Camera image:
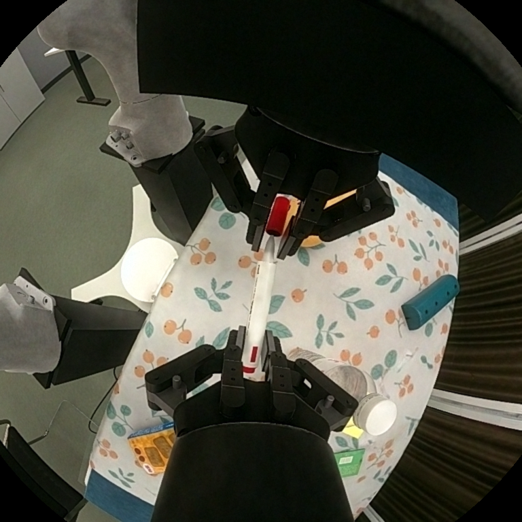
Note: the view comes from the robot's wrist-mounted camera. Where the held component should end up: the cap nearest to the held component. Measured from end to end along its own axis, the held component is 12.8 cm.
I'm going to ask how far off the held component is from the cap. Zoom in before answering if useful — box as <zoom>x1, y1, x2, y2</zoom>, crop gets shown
<zoom>240, 190, 340, 290</zoom>
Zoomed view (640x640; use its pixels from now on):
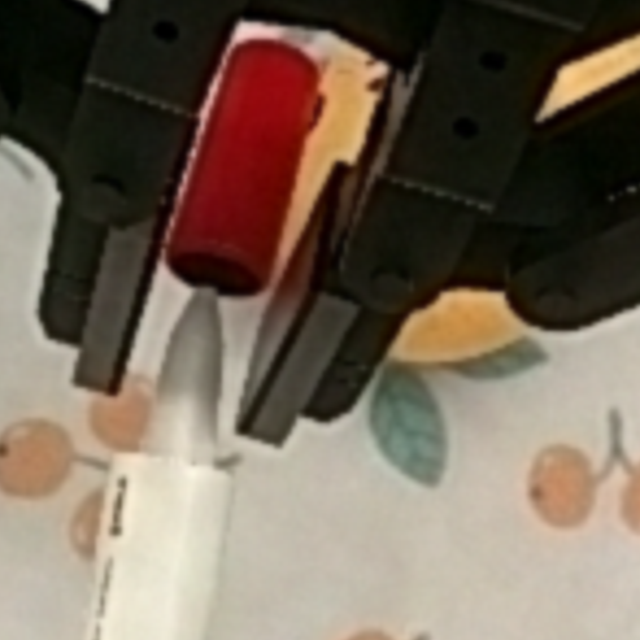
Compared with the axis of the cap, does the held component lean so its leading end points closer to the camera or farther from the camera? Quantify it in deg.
10° closer
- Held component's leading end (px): (206, 288)
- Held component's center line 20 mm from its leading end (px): (182, 424)
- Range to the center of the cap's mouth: 20.8 cm
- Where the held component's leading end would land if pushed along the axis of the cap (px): (210, 272)
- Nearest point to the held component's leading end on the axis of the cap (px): (210, 291)
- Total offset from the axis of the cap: 0.9 mm
